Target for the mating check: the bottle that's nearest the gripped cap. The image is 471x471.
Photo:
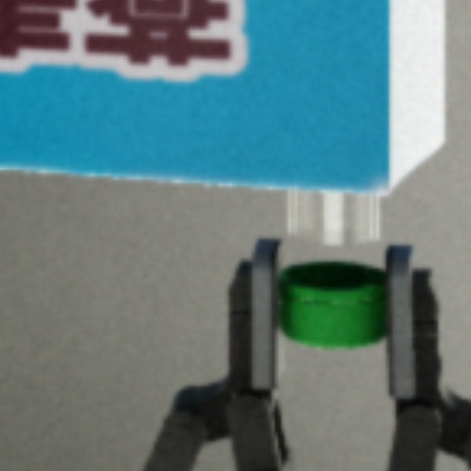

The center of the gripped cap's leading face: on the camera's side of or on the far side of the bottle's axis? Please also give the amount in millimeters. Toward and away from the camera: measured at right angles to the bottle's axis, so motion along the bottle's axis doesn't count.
Can't tell exactly from this view: somewhere between 11 mm to the camera's side and 10 mm to the far side. A closer look or another angle would help.
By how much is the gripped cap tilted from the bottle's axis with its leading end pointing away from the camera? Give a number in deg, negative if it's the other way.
-4
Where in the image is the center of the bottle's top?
(333, 236)
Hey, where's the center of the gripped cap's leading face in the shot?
(333, 275)
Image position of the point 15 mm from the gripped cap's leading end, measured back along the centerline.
(334, 328)
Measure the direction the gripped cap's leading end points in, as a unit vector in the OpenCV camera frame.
[-0.03, -1.00, -0.04]
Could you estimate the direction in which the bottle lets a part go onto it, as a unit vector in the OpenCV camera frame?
[0.01, -1.00, 0.03]
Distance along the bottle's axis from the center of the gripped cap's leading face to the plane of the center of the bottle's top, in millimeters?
11 mm
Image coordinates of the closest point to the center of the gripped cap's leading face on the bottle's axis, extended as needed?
(333, 276)
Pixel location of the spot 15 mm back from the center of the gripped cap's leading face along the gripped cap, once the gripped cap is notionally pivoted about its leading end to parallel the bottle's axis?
(333, 329)
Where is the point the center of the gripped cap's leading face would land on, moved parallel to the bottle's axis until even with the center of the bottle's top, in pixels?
(333, 235)
